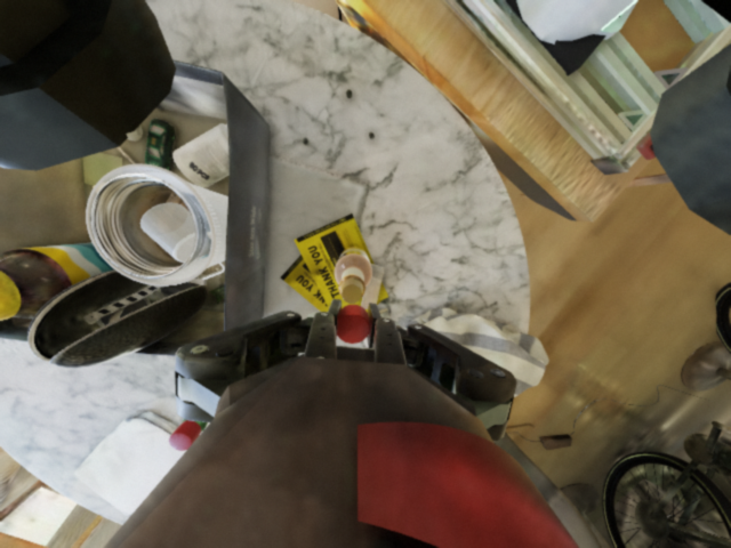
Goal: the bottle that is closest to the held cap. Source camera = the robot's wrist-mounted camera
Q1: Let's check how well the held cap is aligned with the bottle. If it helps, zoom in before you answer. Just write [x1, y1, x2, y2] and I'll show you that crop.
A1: [290, 250, 410, 370]
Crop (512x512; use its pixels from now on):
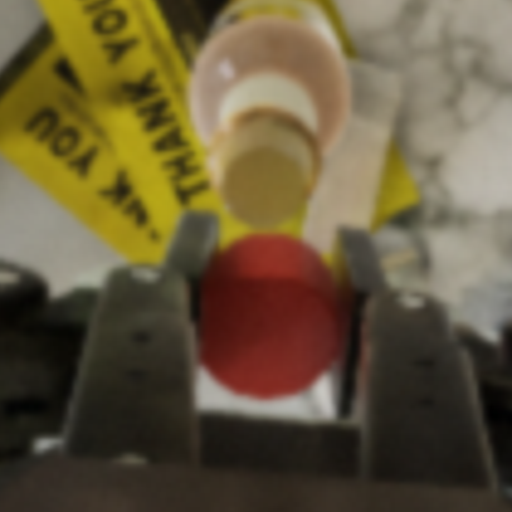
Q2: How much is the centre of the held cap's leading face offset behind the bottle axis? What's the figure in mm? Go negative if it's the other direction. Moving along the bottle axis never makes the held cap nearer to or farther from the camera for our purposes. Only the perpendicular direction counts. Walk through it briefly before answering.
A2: Leading end at (268, 291), bottle at (263, 188)
Gap along the axis ≈ 35.4 mm
Pushed straight on, it lands at (270, 220)
Its miss has a component of 31.7 px away from the viewer
Scale that way ≈ 4.49 px/mm
Offset = 31.7 / 4.49 = 7.1 mm
Final answer: 7.1
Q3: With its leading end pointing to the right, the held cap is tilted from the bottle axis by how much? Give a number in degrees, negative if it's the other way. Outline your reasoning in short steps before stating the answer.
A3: Leading end at (268, 291)
10 mm back along its center line: (267, 323)
If it were straight, that would be at (268, 316)
The difference has a component of 0.3 px to the left
At about 6.04 px/mm, that's 0.3 / 6.04 = 0.0 mm
Its rear end leans asin(0.0 / 10) = 0° that way
Final answer: 0
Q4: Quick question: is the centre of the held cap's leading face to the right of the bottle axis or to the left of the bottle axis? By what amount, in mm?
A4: right, 1.9 mm
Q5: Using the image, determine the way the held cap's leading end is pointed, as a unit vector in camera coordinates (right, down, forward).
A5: [-0.03, -0.35, 0.93]
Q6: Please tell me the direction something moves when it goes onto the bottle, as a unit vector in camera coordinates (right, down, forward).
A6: [-0.04, -0.23, 0.97]
